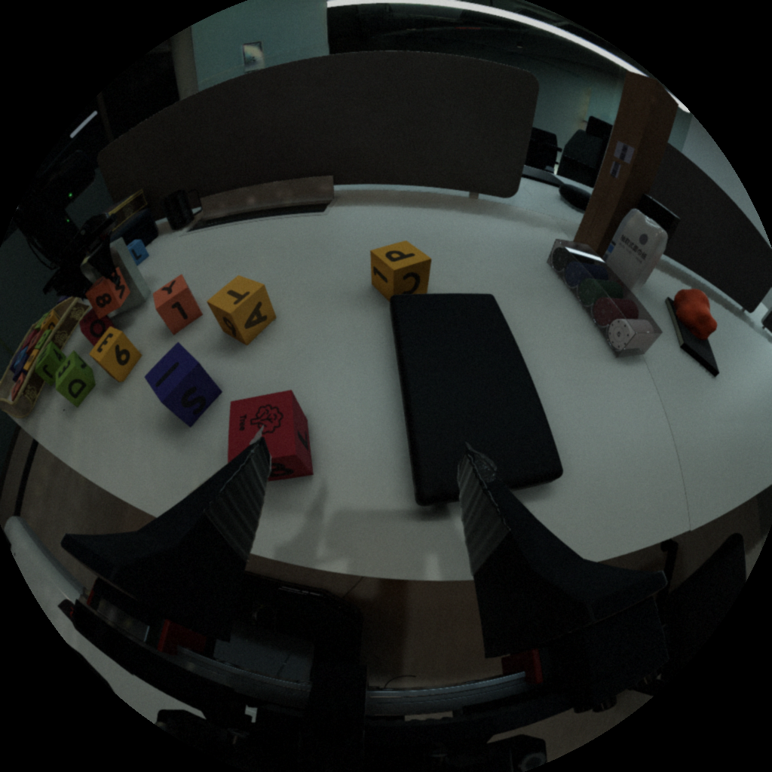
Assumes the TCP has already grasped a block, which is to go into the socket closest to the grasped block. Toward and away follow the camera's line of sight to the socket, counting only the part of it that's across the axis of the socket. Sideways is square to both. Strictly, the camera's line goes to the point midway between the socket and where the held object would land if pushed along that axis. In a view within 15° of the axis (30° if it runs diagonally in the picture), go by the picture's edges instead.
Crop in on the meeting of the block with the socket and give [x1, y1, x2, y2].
[70, 240, 170, 340]
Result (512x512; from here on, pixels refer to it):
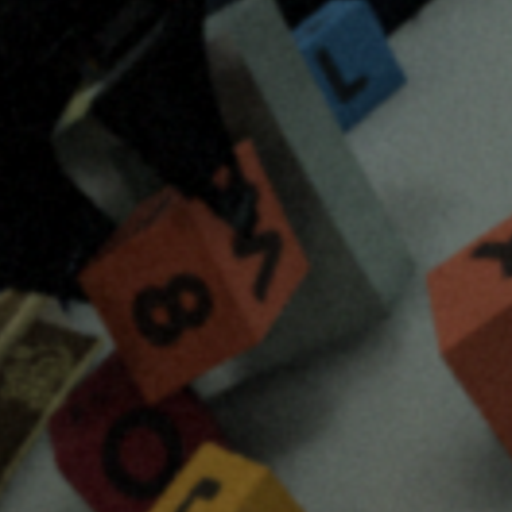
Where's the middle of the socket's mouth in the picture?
(187, 182)
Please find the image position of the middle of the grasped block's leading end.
(224, 235)
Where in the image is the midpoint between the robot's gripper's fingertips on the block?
(203, 266)
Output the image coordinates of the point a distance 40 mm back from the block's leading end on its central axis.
(177, 294)
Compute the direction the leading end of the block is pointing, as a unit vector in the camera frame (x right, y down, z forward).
[-0.39, -0.69, 0.61]
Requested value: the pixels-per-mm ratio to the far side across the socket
2.2
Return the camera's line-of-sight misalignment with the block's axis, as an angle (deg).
34°
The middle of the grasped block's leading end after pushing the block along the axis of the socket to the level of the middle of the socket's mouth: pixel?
(244, 205)
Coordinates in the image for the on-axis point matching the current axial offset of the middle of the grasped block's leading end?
(166, 212)
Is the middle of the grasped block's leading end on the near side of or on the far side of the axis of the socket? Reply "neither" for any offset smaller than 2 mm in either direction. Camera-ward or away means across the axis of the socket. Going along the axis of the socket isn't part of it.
near side
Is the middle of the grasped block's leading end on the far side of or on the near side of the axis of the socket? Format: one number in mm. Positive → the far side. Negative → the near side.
-8.6
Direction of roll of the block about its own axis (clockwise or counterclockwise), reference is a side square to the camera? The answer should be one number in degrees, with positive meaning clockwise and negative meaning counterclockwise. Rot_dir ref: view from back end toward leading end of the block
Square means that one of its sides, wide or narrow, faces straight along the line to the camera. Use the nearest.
19
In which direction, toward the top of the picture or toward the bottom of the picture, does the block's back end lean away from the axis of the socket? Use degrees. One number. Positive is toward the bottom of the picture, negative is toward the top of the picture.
-4
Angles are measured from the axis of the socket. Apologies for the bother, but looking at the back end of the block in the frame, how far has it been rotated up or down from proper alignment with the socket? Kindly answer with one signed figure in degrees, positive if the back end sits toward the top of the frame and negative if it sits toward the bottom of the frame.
+4°
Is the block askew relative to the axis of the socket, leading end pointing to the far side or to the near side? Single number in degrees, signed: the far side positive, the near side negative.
11
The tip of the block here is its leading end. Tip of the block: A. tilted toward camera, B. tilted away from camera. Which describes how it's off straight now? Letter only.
B
